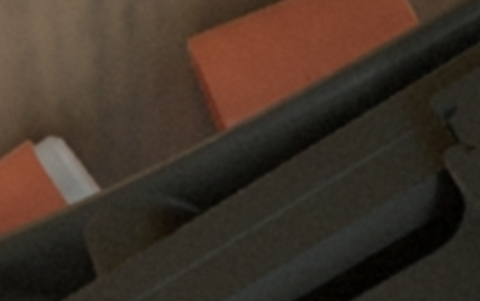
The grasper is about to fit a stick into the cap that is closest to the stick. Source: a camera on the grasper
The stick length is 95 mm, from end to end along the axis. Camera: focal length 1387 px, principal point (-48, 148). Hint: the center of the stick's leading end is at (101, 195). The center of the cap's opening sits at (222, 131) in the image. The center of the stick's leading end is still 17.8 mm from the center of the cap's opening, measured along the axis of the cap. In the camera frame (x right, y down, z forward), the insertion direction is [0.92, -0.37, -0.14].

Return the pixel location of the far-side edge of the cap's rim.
(219, 133)

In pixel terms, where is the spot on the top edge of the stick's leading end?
(55, 131)

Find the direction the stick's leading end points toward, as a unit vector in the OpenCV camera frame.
[0.81, -0.58, -0.11]

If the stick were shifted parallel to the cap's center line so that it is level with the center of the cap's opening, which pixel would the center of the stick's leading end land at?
(229, 145)

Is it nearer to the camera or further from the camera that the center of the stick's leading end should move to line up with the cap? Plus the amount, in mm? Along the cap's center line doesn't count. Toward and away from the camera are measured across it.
Hard to tell from this view: somewhere between 6 mm nearer and 20 mm further. A closer look or another angle would help.

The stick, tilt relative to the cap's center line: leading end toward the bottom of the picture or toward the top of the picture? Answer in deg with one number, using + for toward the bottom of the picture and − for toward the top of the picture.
-14

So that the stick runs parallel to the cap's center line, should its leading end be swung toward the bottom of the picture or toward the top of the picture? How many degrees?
Down, 14°

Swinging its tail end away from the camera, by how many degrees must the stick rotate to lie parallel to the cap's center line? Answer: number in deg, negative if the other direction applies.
1
